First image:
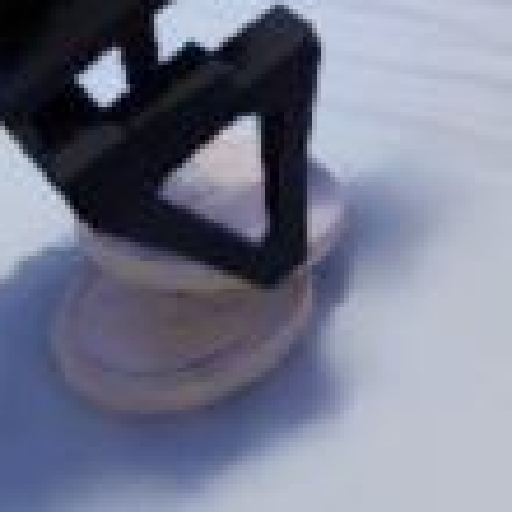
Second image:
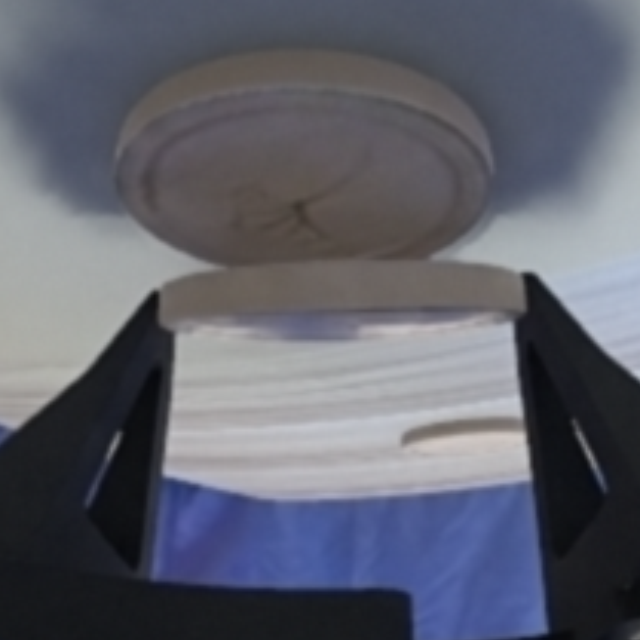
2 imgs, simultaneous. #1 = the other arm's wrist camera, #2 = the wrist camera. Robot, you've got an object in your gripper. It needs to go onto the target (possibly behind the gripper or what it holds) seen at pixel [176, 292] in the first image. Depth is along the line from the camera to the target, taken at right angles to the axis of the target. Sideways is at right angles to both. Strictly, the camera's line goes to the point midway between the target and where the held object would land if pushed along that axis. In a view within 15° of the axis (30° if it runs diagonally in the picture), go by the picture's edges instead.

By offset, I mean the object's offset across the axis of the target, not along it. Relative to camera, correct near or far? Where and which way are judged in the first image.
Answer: Near
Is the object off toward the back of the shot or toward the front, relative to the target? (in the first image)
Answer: Toward the back
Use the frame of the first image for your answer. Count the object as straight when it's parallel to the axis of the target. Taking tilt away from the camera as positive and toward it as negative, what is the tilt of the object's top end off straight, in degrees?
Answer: +6°
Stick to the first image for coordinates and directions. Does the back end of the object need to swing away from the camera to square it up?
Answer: No
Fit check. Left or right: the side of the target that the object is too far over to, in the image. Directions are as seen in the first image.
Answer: Right
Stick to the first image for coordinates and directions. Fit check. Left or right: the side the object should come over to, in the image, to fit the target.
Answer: Left
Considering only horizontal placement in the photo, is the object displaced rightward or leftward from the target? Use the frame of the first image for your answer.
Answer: It's displaced rightward.
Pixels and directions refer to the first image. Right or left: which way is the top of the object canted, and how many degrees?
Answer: Right, 14 degrees
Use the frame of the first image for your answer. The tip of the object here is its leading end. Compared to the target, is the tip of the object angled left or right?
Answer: Left.
